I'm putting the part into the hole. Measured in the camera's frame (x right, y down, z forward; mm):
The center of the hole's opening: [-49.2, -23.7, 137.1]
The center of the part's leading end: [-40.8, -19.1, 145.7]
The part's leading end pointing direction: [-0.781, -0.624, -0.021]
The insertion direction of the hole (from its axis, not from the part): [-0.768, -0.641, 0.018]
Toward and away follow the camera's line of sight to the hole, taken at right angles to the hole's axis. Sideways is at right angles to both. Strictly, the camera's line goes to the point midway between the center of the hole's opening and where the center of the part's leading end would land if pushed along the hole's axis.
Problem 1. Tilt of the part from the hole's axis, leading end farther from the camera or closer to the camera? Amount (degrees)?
2 degrees closer
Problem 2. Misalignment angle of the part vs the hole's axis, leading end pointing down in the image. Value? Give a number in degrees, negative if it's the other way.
1
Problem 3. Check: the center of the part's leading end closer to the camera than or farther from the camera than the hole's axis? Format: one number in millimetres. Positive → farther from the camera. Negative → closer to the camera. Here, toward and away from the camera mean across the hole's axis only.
8.6
